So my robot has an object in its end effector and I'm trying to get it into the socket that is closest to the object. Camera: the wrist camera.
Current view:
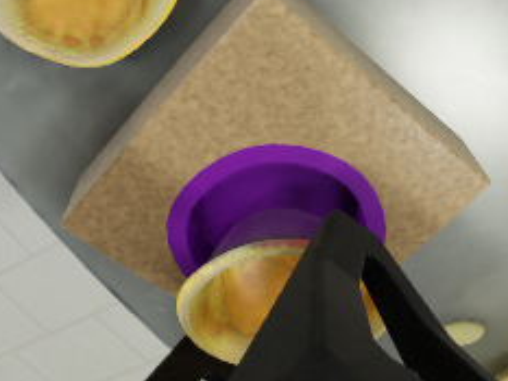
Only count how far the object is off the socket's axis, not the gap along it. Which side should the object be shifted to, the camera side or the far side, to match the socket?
The camera side, 1.2 mm.
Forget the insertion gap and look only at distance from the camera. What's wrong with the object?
Too far from the camera.
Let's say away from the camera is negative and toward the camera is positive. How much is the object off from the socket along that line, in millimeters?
-1.2 mm
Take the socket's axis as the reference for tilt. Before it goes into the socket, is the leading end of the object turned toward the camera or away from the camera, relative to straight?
toward
